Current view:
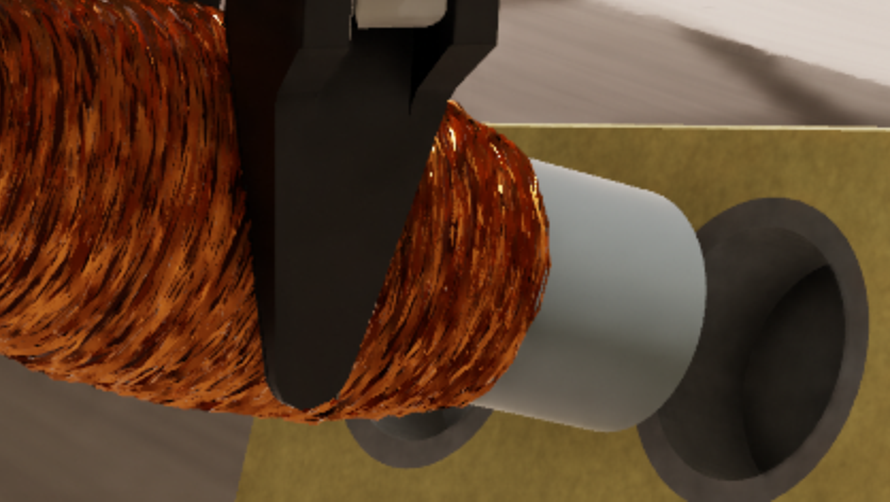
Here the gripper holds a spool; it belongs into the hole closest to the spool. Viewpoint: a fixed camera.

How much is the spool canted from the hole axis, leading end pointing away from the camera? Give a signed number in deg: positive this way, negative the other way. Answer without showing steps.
-1

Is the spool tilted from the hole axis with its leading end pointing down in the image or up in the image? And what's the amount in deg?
Up, 4°

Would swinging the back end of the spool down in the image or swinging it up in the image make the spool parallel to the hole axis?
Up

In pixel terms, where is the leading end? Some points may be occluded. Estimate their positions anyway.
(620, 310)

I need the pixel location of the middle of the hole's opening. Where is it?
(746, 352)

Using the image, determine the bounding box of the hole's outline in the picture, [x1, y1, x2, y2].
[653, 226, 845, 481]

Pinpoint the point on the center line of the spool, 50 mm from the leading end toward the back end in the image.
(225, 213)

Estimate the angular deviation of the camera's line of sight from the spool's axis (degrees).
49°

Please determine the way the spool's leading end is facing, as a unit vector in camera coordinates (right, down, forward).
[0.77, 0.25, 0.58]

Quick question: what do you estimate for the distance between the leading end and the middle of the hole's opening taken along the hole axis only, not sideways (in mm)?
18.2 mm

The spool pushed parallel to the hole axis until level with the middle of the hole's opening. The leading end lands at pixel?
(742, 351)

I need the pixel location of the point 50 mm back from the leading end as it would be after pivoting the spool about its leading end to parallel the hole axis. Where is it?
(239, 181)
